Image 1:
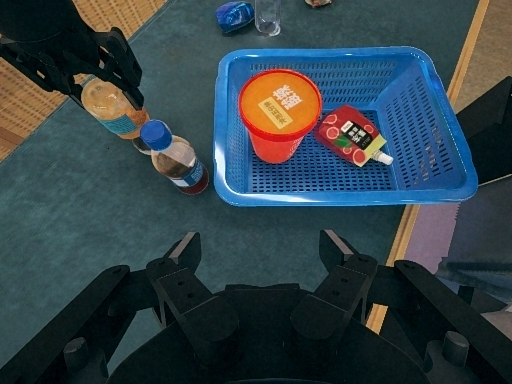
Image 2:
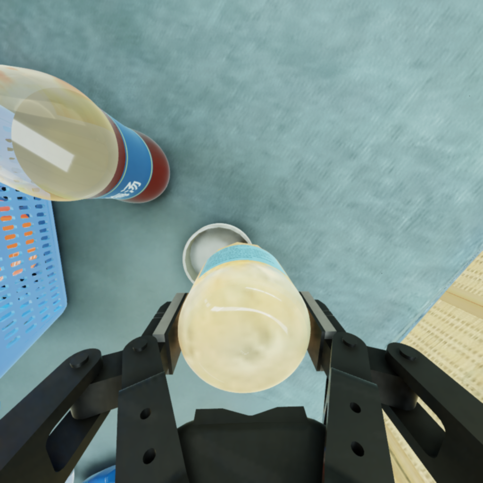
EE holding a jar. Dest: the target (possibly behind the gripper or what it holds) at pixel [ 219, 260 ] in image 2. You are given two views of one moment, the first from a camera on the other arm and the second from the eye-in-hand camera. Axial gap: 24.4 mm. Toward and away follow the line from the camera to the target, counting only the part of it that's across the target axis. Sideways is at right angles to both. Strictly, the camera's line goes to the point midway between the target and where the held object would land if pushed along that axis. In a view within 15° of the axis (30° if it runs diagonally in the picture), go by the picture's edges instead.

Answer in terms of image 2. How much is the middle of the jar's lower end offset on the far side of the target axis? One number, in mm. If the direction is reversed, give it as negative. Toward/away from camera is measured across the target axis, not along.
5.2

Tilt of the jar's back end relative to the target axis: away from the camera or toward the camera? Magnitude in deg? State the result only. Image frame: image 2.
0°

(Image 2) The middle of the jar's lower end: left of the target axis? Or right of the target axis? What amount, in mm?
21.7 mm right
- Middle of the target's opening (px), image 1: (150, 135)
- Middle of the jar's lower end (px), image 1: (132, 123)
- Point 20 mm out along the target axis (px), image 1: (145, 128)
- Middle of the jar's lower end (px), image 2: (241, 278)
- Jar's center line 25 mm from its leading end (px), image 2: (242, 293)
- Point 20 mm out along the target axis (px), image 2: (216, 268)
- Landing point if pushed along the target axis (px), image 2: (241, 268)
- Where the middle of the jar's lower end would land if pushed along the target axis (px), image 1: (140, 132)
